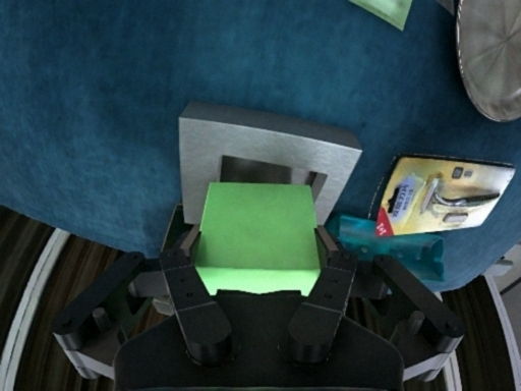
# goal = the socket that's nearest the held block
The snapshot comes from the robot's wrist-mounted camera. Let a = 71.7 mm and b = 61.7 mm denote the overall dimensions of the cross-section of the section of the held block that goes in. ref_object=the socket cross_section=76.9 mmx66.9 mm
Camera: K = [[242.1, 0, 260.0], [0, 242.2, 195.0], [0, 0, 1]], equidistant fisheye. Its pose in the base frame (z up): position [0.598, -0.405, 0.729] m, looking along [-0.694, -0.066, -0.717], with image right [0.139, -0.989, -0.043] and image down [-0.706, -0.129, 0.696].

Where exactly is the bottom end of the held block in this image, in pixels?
(259, 210)
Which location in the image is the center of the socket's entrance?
(265, 198)
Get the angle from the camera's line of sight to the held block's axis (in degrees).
50°
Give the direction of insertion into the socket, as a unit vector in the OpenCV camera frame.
[0.04, -0.70, 0.72]
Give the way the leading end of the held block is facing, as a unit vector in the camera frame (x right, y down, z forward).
[0.04, -0.72, 0.70]
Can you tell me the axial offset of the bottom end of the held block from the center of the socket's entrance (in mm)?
3.5 mm
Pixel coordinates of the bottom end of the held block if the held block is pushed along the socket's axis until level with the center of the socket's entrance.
(259, 207)
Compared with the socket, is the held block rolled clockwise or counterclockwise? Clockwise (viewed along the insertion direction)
Counterclockwise
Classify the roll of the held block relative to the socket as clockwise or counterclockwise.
Counterclockwise
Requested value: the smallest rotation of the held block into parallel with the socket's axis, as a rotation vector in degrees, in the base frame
[0, 2, 0]
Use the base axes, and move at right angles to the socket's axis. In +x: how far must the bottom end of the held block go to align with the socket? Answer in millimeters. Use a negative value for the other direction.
10.8
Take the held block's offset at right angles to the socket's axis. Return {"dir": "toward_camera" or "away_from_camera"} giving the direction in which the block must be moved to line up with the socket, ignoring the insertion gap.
{"dir": "toward_camera"}
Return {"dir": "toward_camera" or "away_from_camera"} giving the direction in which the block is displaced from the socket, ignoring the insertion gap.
{"dir": "away_from_camera"}
